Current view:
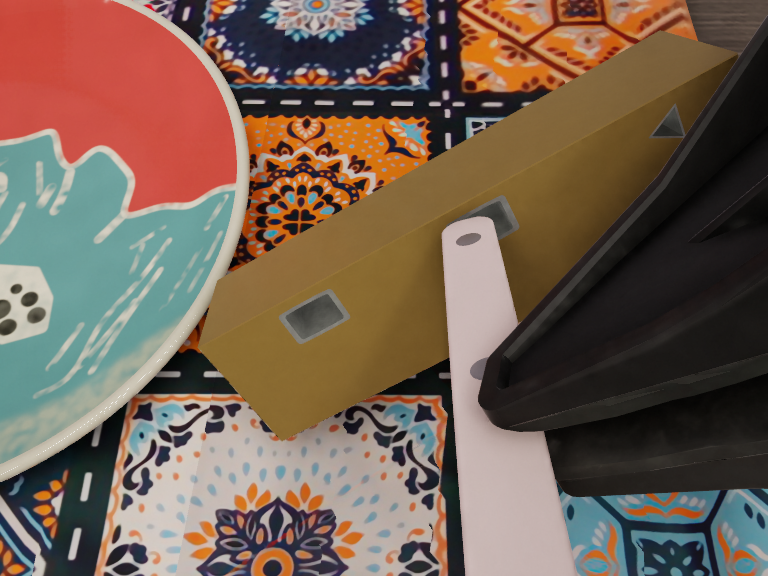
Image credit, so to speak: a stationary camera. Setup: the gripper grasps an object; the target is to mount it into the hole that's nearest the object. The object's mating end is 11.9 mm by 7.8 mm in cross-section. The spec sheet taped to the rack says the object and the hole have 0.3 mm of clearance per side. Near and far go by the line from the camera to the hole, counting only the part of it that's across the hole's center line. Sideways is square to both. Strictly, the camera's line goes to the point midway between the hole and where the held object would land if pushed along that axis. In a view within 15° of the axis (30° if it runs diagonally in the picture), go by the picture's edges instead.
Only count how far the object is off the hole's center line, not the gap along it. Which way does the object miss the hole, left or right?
left
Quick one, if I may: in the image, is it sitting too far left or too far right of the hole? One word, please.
left
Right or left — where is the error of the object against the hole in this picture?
Left
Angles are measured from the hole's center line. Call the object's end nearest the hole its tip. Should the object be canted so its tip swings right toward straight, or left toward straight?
Left
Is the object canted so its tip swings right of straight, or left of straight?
Right
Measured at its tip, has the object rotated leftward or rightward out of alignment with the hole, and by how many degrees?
Rightward, 7°
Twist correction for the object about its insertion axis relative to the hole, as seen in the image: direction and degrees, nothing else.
counterclockwise 12°
